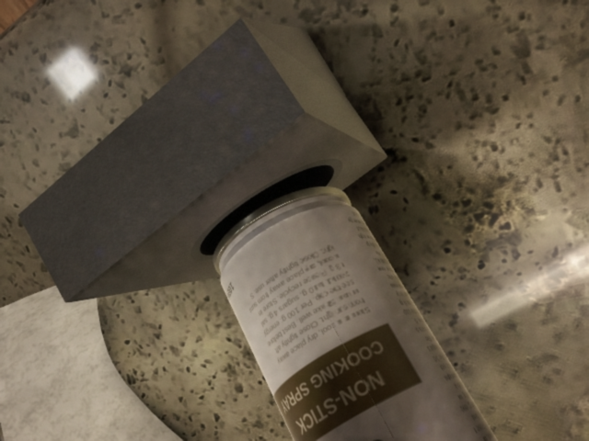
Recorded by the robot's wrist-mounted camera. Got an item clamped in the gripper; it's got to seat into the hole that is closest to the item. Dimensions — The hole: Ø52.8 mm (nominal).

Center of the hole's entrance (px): (268, 212)
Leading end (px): (281, 232)
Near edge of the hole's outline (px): (257, 194)
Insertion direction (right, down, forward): [-0.53, -0.82, 0.20]
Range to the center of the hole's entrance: 20.5 cm
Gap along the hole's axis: 7.7 mm
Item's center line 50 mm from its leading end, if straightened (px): (362, 359)
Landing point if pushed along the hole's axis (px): (270, 214)

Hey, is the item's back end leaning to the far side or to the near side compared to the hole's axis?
Near side

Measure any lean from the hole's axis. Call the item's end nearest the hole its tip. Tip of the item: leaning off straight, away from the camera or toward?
Away

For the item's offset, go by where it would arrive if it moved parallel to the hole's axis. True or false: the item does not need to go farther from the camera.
True

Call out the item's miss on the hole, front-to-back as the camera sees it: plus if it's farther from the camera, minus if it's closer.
+3.9 mm
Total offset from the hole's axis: 3.9 mm
